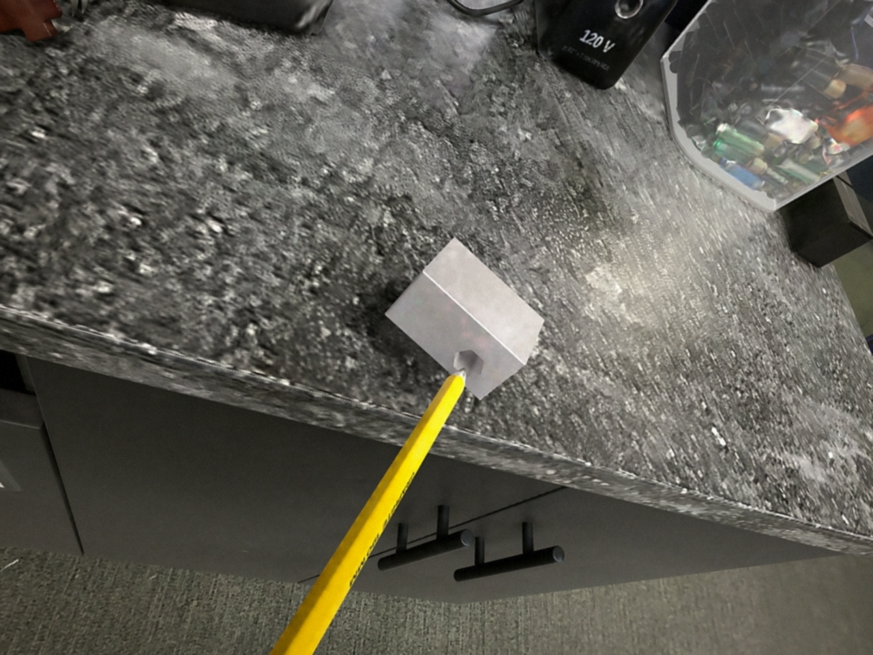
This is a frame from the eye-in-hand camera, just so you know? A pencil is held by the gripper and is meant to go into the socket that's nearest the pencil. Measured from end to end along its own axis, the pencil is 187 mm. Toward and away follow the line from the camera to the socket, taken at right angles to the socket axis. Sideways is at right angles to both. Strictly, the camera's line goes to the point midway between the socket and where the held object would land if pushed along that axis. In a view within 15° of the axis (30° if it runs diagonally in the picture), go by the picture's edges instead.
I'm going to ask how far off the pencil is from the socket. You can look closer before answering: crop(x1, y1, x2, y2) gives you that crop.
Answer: crop(400, 350, 510, 460)
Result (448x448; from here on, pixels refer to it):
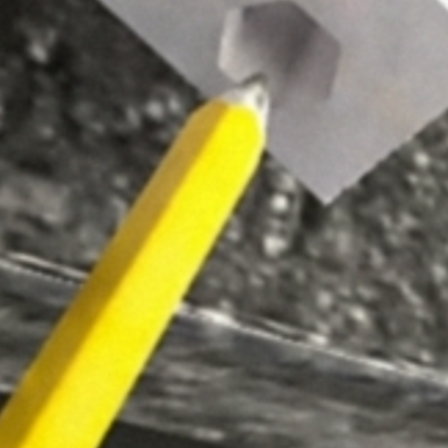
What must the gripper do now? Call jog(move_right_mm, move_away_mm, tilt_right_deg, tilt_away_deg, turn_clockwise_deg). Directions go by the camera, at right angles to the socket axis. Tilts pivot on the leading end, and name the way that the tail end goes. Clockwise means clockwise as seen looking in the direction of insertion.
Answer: jog(0.3, 2.0, 1, 5, 0)
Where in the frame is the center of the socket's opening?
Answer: [278, 55]
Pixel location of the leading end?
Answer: [261, 79]
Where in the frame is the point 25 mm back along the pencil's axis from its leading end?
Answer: [176, 219]
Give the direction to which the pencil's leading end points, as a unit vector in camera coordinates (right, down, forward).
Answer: [0.34, -0.42, 0.84]
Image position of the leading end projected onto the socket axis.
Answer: [256, 94]
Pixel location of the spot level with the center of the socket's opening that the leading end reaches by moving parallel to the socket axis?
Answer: [283, 40]
